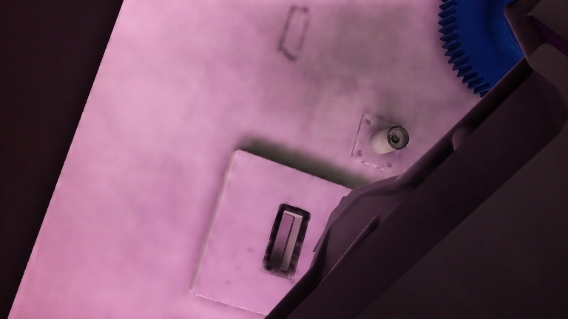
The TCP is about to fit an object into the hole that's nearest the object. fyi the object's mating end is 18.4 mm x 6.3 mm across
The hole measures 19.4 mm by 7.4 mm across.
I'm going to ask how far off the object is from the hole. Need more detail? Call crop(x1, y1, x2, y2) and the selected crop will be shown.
crop(250, 169, 400, 319)
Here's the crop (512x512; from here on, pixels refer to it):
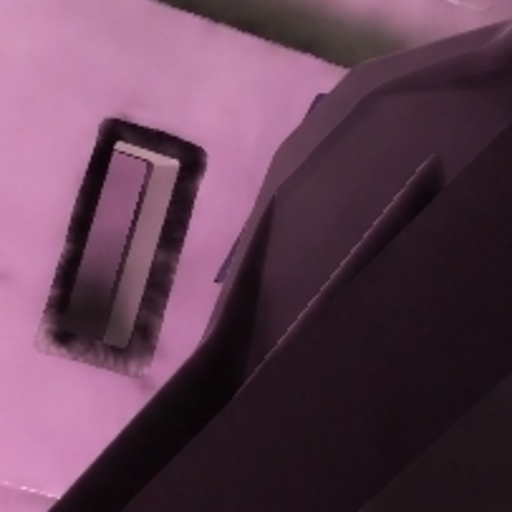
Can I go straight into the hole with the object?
Not yet. Tilt the object's back end 2 deg away from the camera, pivoting on its leading end. Turn it 13 deg counterclockwise, as seen from its back end. Shift the object 4.2 mm down in the image and 4.3 mm towards the camera. Then guide it straight in.
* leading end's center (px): [296, 205]
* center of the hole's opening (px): [123, 244]
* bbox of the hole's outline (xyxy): [60, 138, 184, 351]
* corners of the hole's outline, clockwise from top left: [116, 138], [184, 160], [129, 351], [60, 329]
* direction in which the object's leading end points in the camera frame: [-0.27, 0.07, 0.96]
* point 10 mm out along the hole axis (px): [156, 246]
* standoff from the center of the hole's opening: 33.2 mm
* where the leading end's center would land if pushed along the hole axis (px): [165, 203]
